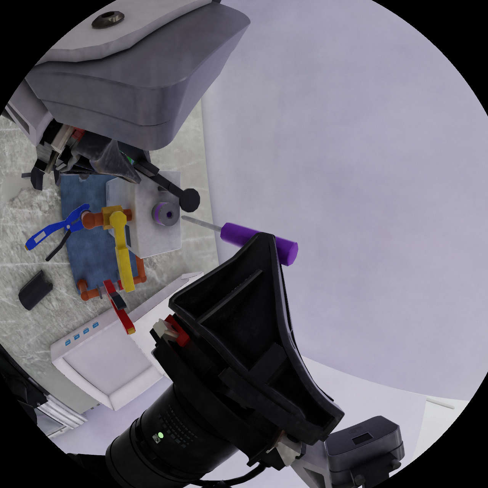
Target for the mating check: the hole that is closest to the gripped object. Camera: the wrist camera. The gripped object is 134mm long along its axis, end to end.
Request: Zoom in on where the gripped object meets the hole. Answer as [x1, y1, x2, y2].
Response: [130, 170, 230, 270]
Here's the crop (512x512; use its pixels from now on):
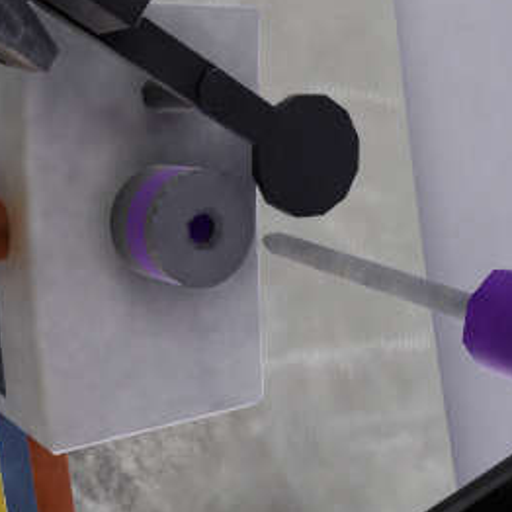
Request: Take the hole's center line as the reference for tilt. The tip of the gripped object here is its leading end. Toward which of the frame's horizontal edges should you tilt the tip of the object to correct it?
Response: Toward the bottom edge
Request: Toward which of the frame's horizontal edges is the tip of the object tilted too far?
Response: Toward the top edge
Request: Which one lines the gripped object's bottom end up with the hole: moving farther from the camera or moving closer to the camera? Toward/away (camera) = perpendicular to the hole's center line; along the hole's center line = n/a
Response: Closer
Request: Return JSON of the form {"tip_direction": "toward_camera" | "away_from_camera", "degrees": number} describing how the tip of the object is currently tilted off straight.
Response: {"tip_direction": "toward_camera", "degrees": 2}
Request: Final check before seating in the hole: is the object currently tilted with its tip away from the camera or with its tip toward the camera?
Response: It is tilted with its tip 2° toward the camera.
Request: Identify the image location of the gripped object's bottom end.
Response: [267, 240]
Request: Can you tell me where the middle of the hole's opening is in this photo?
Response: [204, 229]
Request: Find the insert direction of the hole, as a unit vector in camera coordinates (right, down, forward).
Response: [-0.78, -0.21, 0.59]
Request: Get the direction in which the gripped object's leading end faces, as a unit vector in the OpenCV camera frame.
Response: [-0.78, -0.28, 0.56]
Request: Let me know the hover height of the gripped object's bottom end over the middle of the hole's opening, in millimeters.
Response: 18.3 mm
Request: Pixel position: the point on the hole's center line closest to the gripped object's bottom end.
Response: [245, 236]
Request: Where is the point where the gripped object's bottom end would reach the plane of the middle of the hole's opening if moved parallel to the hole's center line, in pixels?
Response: [225, 232]
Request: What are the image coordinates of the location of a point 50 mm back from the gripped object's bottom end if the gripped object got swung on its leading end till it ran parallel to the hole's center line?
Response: [415, 268]
